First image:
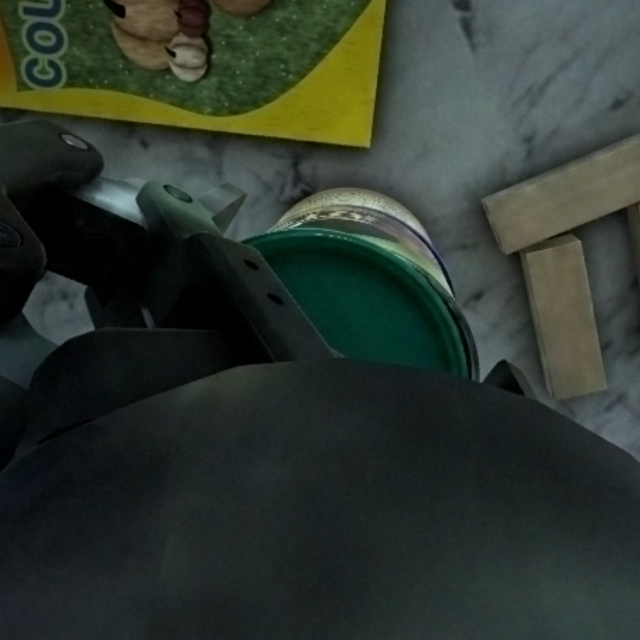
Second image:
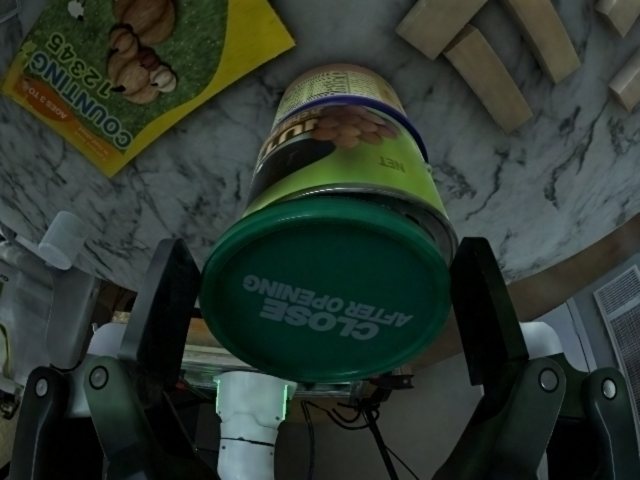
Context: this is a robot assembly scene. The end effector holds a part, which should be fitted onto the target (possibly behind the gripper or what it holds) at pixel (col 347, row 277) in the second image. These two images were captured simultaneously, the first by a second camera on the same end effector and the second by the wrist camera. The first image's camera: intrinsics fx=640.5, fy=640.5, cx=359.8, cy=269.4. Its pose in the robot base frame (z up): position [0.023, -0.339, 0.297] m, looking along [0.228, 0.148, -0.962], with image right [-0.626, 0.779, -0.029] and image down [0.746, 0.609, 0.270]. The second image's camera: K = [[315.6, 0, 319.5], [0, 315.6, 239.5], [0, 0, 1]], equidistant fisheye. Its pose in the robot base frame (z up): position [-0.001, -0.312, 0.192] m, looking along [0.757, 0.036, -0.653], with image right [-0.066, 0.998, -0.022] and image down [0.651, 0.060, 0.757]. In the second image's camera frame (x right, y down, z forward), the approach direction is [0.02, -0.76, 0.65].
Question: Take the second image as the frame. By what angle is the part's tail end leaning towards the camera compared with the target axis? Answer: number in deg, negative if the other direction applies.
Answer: +13
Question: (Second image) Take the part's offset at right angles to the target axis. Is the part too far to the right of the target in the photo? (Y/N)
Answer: N
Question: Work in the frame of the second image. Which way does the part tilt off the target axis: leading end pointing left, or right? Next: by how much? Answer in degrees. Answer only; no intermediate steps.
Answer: Left, 1°
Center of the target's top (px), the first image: [333, 382]
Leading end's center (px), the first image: [305, 388]
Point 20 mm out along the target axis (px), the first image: [328, 416]
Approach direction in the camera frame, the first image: [0.03, -0.27, 0.96]
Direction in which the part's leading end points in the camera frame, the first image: [-0.10, -0.09, 0.99]
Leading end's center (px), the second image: [325, 306]
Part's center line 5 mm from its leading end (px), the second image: [325, 317]
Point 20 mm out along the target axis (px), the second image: [348, 326]
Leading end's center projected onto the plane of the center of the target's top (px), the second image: [325, 277]
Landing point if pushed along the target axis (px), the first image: [310, 369]
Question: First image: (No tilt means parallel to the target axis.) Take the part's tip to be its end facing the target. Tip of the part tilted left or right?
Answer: Left
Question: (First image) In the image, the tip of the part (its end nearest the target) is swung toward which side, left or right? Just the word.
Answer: left
